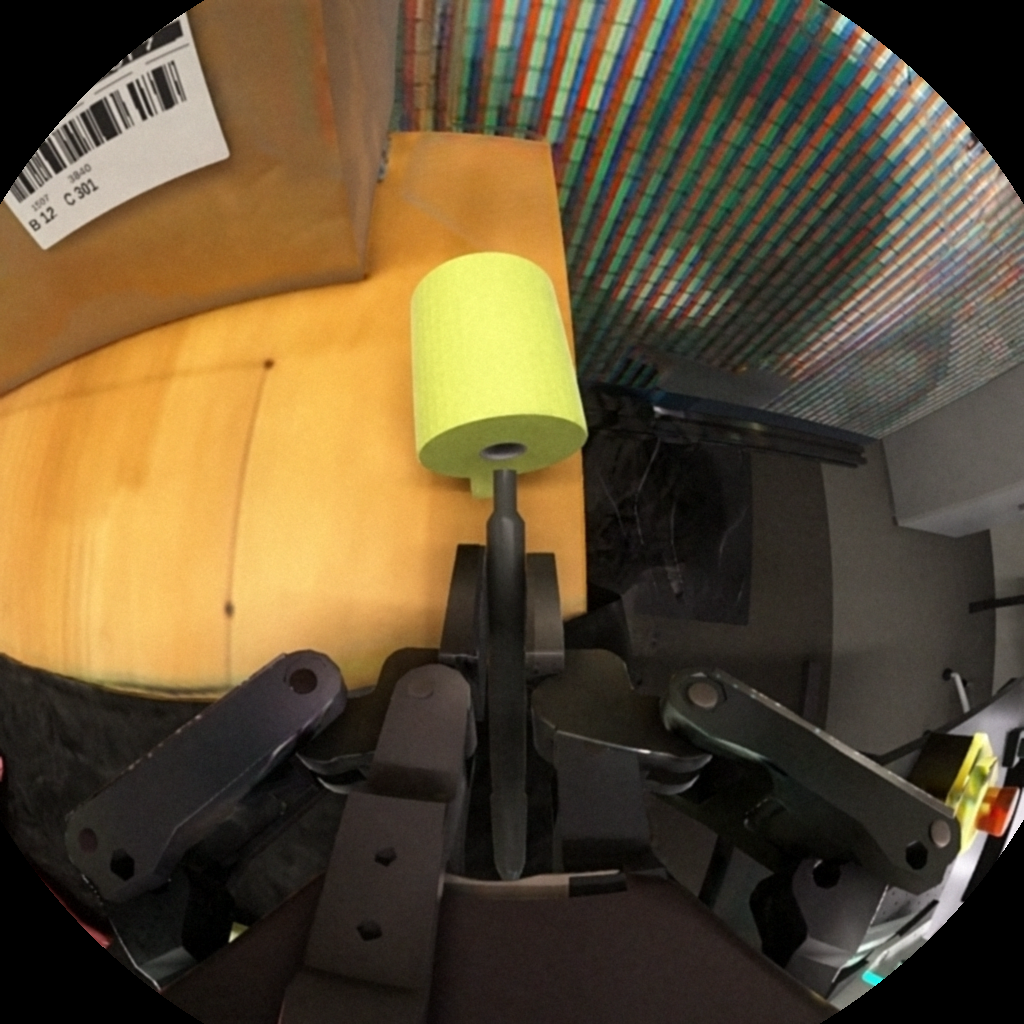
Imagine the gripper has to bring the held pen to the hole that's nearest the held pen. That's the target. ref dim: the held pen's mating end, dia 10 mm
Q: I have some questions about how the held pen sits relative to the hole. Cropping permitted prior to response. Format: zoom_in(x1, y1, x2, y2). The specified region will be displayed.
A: zoom_in(360, 430, 580, 650)
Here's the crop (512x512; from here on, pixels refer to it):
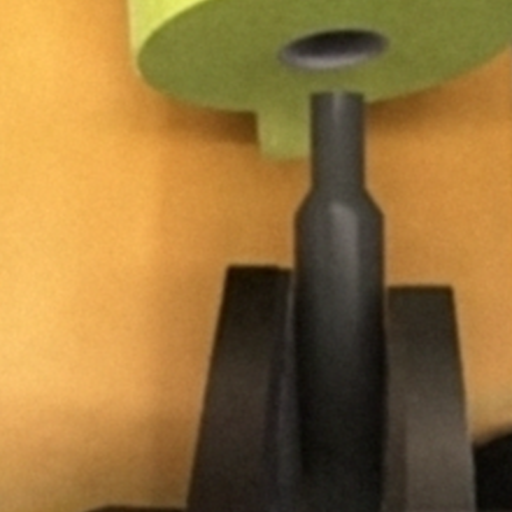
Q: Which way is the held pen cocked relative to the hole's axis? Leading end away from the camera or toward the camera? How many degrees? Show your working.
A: If it were straight, the held pen would be seen about 72° from end-on
It's seen about 84° from end-on
Its back end leans 84 - 72 = 12° away from the camera, so its leading end points toward the camera
=> toward, 12°
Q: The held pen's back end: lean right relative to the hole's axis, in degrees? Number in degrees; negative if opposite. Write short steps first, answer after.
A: Leading end at (336,94)
30 mm back along its center line: (339,372)
If it were straight, that would be at (375,373)
The difference has a component of 36.3 px left
At about 9.5 px/mm, that's 36.3 / 9.5 = 3.8 mm
Its back end leans asin(3.8 / 30) = 7° that way, so its leading end points right
=> -7
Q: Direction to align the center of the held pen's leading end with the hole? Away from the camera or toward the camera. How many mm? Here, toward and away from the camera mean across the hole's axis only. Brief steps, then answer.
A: Leading end at (336,94), hole at (333,50)
Gap along the axis ≈ 5.3 mm
Pushed straight in, it lands at (330,48)
Its miss has a component of 2.0 px toward the camera
Scale that way ≈ 3.16 px/mm
Offset = 2.0 / 3.16 = 0.6 mm
=> away, 0.6 mm
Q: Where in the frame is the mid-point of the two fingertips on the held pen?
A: (345,333)
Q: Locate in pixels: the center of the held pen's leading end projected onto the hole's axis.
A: (339,96)
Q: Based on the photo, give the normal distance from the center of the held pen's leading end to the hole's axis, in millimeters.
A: 0.7 mm
